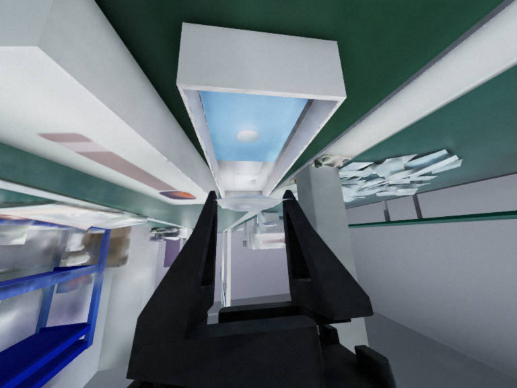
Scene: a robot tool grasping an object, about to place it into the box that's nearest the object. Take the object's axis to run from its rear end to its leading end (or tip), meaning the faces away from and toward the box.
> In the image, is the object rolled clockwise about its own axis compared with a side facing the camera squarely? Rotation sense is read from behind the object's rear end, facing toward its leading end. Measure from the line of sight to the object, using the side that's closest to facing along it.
Yes
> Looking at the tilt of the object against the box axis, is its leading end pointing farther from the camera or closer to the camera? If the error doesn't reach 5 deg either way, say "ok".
ok
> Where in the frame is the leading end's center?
[248, 198]
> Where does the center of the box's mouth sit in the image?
[248, 181]
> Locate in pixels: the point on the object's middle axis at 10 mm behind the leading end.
[248, 209]
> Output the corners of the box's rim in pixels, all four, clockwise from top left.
[182, 89], [340, 101], [262, 201], [224, 201]
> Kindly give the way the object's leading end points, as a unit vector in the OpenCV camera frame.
[-0.01, -0.99, 0.16]
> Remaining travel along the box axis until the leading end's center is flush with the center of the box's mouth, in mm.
22.9 mm
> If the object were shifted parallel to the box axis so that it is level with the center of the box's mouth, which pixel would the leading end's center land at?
[248, 174]
